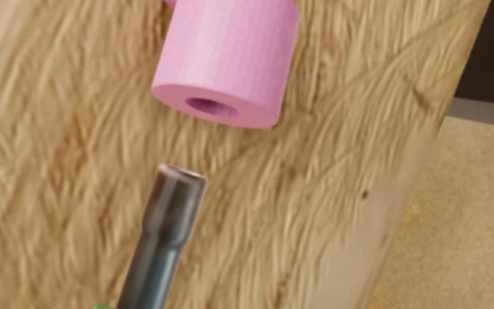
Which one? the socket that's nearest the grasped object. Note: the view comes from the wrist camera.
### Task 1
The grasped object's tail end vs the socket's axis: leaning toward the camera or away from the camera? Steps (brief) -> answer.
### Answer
Leading end at (184, 170)
30 mm back along its center line: (150, 275)
If it were straight, that would be at (155, 281)
The difference has a component of 2.7 px away from the camera
At about 0.55 px/mm, that's 2.7 / 0.55 = 4.9 mm
Its tail end leans asin(4.9 / 30) = 9° that way, so its leading end points toward the camera
Answer: away

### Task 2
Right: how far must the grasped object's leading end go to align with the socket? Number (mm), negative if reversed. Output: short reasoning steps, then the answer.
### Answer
Leading end at (184, 170), socket at (212, 107)
Gap along the axis ≈ 17.7 mm
Pushed straight in, it lands at (200, 111)
Its miss has a component of 10.5 px left
Scale that way ≈ 3.58 px/mm
Offset = 10.5 / 3.58 = 2.9 mm
Answer: 2.9

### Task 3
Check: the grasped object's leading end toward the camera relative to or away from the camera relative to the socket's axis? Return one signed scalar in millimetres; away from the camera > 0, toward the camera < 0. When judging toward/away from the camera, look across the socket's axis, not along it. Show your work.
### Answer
Leading end at (184, 170), socket at (212, 107)
Gap along the axis ≈ 17.7 mm
Pushed straight in, it lands at (200, 111)
Its miss has a component of 6.7 px away from the camera
Scale that way ≈ 0.83 px/mm
Offset = 6.7 / 0.83 = 8.1 mm
Answer: 8.1
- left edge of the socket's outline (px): (184, 100)
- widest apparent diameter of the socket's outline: 57 px
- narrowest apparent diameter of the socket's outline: 14 px
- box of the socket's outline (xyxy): [184, 97, 240, 117]
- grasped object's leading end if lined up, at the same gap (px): (196, 171)
